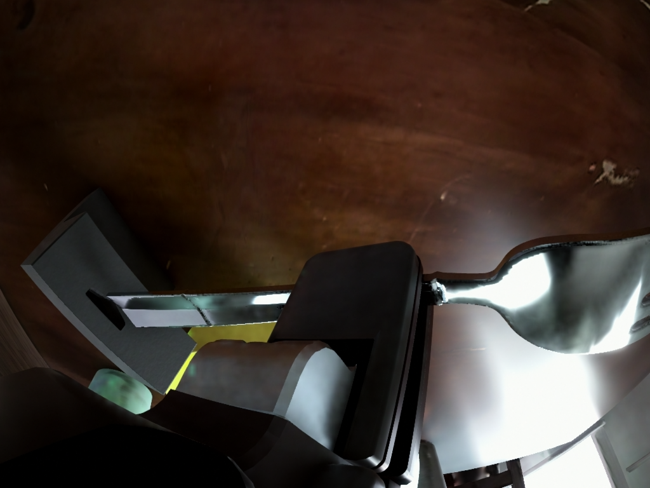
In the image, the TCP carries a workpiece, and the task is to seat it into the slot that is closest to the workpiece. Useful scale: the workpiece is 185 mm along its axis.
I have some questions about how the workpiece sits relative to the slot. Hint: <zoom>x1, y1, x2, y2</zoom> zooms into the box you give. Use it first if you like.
<zoom>40, 190, 230, 380</zoom>
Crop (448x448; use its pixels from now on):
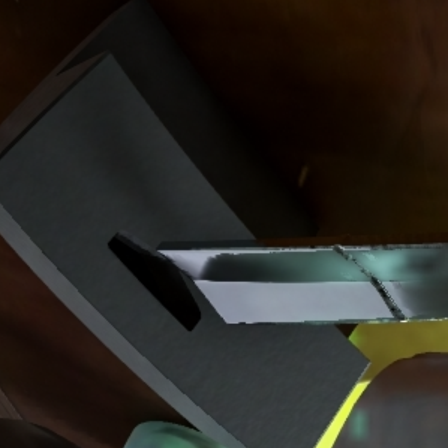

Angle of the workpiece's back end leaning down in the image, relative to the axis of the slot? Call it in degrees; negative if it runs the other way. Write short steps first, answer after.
Leading end at x=194, y=281
50 mm back along its center line: x=375, y=278
If it were straight, that would be at x=368, y=320
The difference has a component of 42.8 px up in the image
At about 8.61 px/mm, that's 42.8 / 8.61 = 5.0 mm
Its back end leans asin(5.0 / 50) = 6° that way, so its leading end points down in the image
So: -6

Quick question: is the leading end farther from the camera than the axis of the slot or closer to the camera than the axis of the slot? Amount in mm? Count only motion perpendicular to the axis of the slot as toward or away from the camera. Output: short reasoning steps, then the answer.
Leading end at x=194, y=281, slot at x=160, y=275
Gap along the axis ≈ 7.8 mm
Pushed straight in, it lands at x=176, y=276
Its miss has a component of 16.0 px farther from the camera
Scale that way ≈ 5.18 px/mm
Offset = 16.0 / 5.18 = 3.1 mm
So: Farther, 3.1 mm

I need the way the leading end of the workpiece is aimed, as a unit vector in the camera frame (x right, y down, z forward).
[-0.86, 0.15, 0.48]

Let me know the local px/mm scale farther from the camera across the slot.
5.2
